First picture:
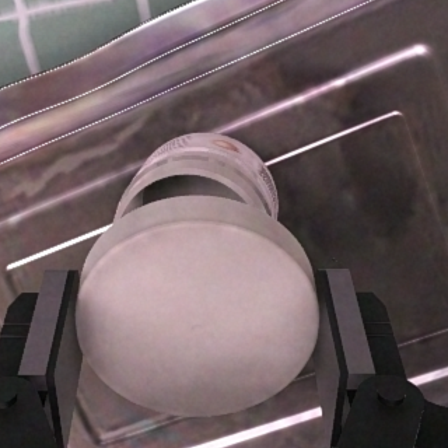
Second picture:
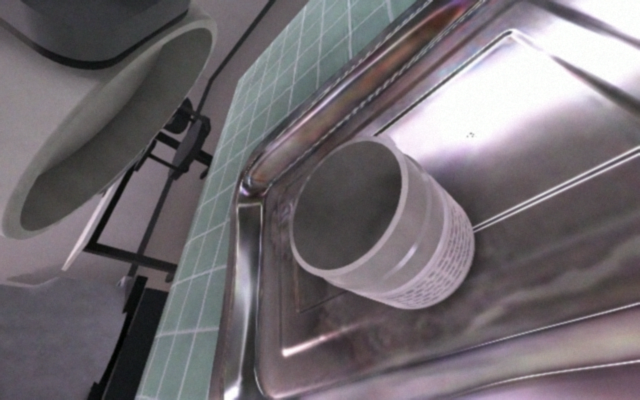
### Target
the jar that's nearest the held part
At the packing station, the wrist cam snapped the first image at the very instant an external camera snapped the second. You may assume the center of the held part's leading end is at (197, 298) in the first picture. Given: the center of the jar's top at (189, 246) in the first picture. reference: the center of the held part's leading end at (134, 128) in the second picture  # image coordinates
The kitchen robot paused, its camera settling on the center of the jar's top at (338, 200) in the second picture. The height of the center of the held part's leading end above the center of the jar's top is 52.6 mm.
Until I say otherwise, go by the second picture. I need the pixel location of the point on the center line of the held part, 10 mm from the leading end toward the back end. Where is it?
(83, 91)

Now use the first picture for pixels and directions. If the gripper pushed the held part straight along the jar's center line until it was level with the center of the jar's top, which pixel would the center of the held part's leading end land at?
(219, 227)

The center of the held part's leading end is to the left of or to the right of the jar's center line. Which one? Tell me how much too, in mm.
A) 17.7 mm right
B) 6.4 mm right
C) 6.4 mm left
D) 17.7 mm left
B

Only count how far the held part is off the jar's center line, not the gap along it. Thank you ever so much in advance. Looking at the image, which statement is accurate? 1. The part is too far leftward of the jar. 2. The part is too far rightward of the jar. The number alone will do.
2

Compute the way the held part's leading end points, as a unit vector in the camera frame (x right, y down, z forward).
[-0.01, -0.60, 0.80]

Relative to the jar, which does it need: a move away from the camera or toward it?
away

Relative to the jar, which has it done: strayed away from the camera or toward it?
toward

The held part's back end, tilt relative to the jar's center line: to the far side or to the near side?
far side

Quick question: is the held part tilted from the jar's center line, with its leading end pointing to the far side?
no

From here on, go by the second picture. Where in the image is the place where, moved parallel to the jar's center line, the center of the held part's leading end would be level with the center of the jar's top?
(315, 222)

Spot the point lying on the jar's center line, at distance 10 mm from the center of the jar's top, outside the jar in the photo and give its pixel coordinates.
(316, 186)

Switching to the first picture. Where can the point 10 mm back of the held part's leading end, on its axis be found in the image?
(197, 325)

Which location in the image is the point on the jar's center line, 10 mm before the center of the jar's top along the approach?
(184, 258)

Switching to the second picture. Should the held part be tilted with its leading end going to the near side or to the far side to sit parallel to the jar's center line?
far side

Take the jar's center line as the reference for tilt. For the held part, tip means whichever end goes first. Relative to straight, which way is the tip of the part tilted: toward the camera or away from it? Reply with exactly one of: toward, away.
toward
